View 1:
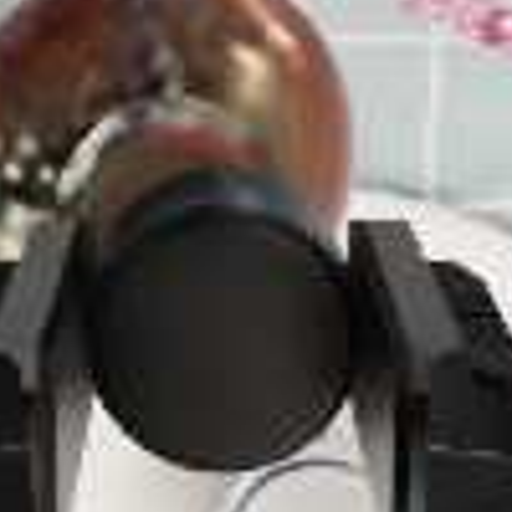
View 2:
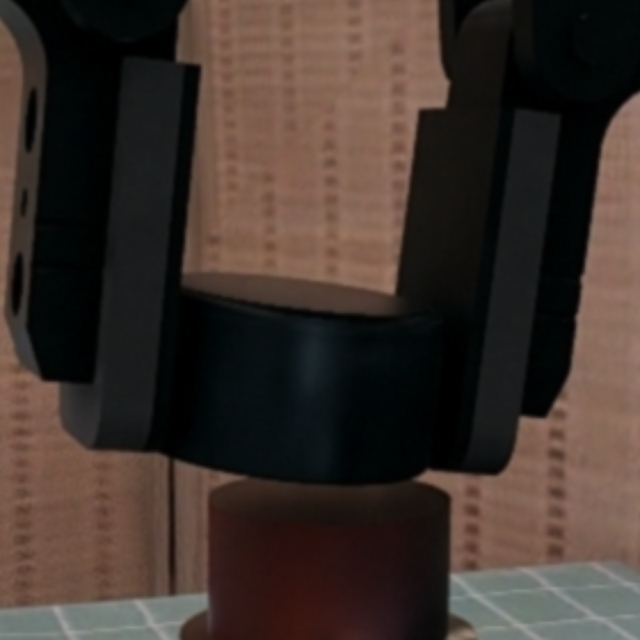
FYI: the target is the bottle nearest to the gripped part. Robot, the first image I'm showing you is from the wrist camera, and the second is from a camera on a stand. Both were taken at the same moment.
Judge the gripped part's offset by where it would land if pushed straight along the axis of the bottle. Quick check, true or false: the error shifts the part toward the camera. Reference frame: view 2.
False
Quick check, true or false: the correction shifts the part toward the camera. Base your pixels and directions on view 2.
True
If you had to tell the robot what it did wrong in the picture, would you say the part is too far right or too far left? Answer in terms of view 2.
I'd say it's too far left.
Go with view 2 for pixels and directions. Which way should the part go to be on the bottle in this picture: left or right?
right
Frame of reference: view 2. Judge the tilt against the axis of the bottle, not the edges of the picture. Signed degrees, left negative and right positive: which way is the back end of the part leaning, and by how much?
+6°
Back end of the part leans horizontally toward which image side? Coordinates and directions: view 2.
Right
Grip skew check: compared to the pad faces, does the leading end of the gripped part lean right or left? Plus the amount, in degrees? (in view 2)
1° right
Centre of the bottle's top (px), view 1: [181, 252]
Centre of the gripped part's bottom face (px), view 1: [220, 292]
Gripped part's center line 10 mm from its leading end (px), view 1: [221, 323]
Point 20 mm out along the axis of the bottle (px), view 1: [198, 319]
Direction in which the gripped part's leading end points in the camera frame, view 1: [0.01, -0.10, 1.00]
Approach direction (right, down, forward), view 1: [-0.10, -0.14, 0.99]
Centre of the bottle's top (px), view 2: [329, 496]
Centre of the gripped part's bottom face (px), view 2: [280, 449]
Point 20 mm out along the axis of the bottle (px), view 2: [331, 302]
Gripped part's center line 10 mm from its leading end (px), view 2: [292, 355]
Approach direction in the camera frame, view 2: [-0.01, 0.99, 0.16]
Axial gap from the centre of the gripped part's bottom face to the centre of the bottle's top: 4 mm
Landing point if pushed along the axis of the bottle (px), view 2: [280, 491]
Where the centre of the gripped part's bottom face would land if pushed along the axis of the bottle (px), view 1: [215, 278]
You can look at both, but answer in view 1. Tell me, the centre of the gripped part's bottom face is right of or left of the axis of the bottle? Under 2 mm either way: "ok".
Right
